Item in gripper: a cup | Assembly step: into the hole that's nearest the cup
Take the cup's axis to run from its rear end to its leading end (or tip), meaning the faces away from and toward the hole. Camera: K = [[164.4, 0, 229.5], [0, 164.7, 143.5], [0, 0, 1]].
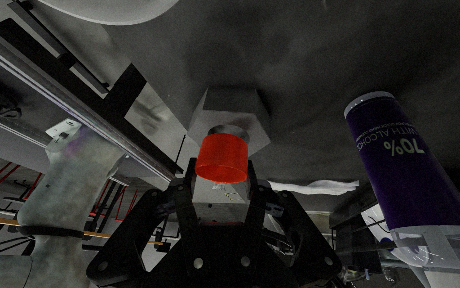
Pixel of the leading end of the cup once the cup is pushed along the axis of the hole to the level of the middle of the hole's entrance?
(227, 129)
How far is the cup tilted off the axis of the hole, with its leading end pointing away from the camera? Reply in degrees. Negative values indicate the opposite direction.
-4
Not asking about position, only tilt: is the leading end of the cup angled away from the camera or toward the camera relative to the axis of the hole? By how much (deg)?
Toward, 4°
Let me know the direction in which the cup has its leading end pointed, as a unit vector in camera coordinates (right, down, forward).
[0.11, -0.87, 0.49]
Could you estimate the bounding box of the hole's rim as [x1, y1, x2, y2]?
[207, 124, 249, 150]
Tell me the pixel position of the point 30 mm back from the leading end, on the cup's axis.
(221, 170)
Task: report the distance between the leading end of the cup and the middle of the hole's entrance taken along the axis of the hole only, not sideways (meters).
0.021 m
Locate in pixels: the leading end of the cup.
(225, 144)
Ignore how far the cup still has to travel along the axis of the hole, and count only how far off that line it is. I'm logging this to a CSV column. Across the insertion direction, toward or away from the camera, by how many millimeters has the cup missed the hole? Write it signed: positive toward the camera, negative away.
17
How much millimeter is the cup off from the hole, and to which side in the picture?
3 mm to the left
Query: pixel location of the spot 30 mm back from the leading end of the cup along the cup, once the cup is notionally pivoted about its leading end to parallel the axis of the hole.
(221, 169)
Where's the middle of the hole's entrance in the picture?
(228, 138)
